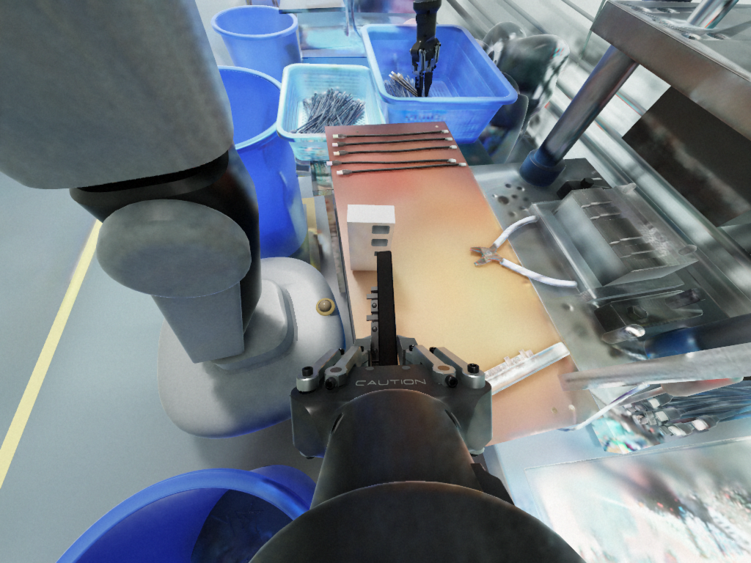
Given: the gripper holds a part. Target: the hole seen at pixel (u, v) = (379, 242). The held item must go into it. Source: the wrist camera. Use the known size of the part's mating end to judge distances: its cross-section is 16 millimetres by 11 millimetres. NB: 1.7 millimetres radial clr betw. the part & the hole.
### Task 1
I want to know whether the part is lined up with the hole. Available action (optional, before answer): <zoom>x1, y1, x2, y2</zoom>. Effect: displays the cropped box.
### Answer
<zoom>310, 210, 410, 310</zoom>
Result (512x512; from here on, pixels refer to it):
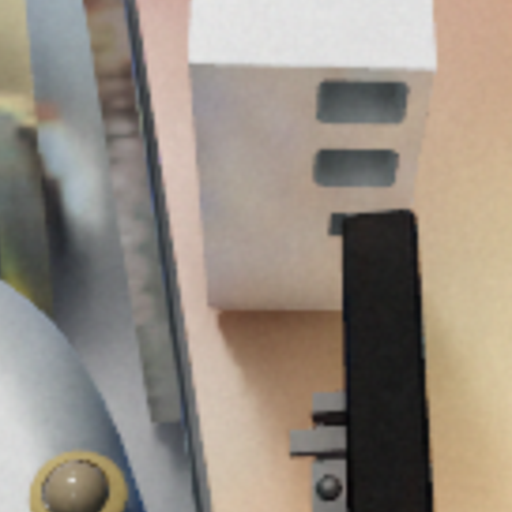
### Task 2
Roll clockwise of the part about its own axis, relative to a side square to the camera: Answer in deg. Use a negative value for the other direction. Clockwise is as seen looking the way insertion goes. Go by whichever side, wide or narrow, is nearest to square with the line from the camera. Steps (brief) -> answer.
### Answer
Across its leading end, its midline runs from (345, 225) to (415, 219)
Square to the camera, that would run from (344, 224) to (415, 221)
So it's rolled about 4° counterclockwise
Answer: -4
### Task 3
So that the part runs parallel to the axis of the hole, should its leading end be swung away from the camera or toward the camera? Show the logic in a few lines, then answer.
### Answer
If it were straight, the part would be seen about 55° from end-on
It's seen about 52° from end-on
Its back end leans 55 - 52 = 3° toward the camera, so its leading end points away from the camera
Answer: toward
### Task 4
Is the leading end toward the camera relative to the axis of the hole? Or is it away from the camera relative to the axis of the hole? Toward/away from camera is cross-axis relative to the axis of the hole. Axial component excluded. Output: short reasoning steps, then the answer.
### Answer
Leading end at (380, 222), hole at (355, 168)
Gap along the axis ≈ 23.1 mm
Pushed straight in, it lands at (377, 138)
Its miss has a component of 29.3 px toward the camera
Scale that way ≈ 2.72 px/mm
Offset = 29.3 / 2.72 = 10.8 mm
Answer: toward
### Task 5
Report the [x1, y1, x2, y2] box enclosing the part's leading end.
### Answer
[342, 203, 417, 241]
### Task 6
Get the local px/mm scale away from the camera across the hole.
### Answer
2.6
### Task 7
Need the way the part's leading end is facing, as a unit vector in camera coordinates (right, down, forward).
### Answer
[-0.01, -0.85, 0.52]
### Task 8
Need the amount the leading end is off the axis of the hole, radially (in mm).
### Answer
12.0 mm
